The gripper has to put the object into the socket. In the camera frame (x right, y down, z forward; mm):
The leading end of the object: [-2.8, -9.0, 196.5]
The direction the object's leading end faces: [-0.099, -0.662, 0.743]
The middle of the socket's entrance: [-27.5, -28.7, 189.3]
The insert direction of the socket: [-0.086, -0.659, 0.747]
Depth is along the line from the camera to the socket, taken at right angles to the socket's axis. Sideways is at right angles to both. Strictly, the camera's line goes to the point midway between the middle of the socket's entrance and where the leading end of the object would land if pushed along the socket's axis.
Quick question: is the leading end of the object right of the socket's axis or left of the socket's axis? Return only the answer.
Right
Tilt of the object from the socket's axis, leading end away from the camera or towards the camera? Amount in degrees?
0°
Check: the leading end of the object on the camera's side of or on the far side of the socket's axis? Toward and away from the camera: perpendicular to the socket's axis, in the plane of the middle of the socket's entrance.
Far side
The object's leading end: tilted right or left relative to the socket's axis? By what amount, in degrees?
Left, 1°
